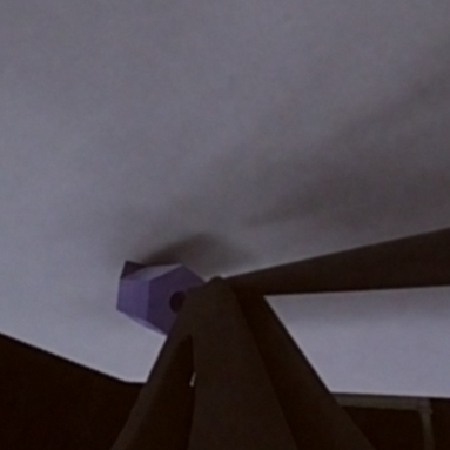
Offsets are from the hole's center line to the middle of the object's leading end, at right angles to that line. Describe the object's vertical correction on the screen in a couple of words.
Move it down

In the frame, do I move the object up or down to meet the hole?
down

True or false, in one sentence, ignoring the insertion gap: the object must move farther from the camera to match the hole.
True, it must move farther from the camera.

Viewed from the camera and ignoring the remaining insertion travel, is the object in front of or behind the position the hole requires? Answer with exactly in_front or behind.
in_front

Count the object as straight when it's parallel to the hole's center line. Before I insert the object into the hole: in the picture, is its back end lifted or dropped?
Lifted
